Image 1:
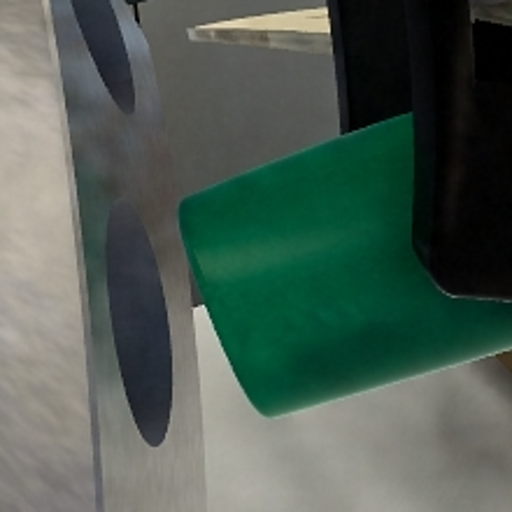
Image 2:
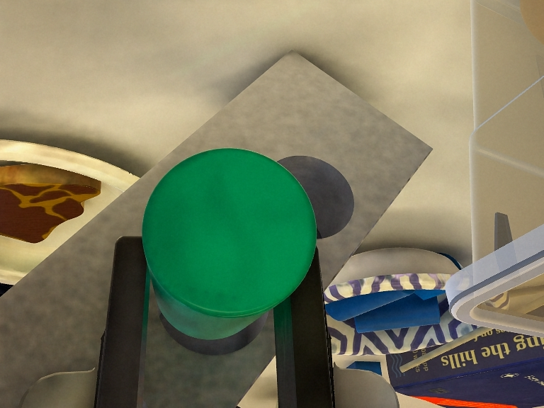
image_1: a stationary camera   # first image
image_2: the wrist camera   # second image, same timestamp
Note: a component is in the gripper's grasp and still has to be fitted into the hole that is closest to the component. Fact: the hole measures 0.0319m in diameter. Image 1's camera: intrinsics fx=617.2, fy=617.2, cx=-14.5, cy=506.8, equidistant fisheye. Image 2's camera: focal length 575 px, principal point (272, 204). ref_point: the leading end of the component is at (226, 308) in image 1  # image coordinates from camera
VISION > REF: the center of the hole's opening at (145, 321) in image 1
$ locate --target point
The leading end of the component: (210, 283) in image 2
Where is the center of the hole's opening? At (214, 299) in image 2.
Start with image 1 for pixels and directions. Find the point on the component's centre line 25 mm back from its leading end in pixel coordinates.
(409, 244)
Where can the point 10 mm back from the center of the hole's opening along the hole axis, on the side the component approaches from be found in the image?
(223, 313)
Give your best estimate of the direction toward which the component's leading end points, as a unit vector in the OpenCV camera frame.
[-0.78, 0.24, 0.59]
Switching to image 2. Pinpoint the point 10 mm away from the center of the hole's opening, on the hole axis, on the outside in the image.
(219, 285)
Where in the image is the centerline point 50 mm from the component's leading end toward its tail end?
(225, 243)
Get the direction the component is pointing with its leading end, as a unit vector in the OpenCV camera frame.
[-0.16, 0.28, 0.95]
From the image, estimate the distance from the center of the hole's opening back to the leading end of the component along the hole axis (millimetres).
10.3 mm
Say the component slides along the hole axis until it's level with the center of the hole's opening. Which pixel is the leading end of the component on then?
(206, 297)
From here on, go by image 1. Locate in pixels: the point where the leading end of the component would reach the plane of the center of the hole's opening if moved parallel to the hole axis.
(148, 317)
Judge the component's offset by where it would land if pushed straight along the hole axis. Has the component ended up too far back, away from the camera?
Yes
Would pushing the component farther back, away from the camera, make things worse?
Yes
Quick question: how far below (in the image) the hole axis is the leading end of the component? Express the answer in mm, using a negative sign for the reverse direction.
-0.6
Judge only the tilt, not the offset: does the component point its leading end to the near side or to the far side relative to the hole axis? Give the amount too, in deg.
far side, 4°
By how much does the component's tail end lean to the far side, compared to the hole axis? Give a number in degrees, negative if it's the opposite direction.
-4
